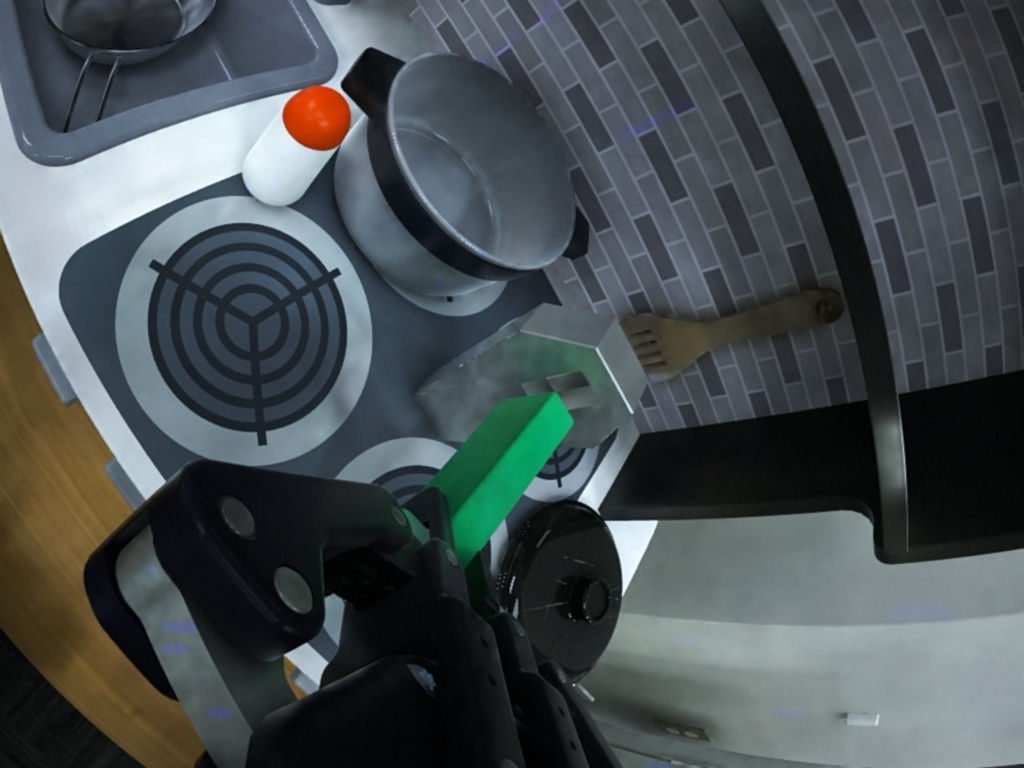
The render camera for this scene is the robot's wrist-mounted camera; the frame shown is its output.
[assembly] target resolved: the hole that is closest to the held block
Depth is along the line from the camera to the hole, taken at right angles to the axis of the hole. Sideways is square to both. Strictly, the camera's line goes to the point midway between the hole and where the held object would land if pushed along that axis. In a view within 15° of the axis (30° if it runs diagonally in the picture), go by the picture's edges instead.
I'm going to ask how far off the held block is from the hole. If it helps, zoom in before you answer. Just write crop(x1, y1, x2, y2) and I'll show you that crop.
crop(340, 280, 590, 530)
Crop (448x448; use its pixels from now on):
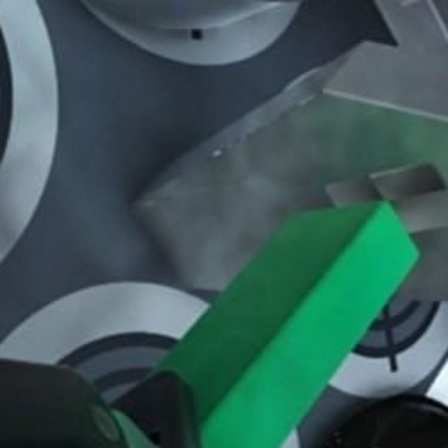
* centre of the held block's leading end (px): (354, 232)
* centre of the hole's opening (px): (392, 203)
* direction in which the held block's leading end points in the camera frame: [0.53, -0.60, 0.60]
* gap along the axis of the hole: 9.7 mm
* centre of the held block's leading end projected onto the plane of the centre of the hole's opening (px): (374, 203)
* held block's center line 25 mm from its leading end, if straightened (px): (295, 317)
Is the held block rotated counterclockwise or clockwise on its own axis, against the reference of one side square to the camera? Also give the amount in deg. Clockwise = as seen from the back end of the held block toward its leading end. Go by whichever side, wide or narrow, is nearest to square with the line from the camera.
30° clockwise
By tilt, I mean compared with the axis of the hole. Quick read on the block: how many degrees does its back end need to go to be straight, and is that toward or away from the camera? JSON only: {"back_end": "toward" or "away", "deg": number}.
{"back_end": "toward", "deg": 3}
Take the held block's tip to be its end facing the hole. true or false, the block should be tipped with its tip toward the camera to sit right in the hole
false
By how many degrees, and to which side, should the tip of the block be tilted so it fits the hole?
3° to the left
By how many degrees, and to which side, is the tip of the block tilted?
3° to the right
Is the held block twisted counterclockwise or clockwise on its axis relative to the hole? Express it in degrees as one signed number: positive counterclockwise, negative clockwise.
0
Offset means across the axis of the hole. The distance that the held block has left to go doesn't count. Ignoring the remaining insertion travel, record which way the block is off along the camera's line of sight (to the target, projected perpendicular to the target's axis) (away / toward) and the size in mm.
Away, 3.3 mm
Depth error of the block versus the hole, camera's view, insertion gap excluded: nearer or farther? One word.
farther
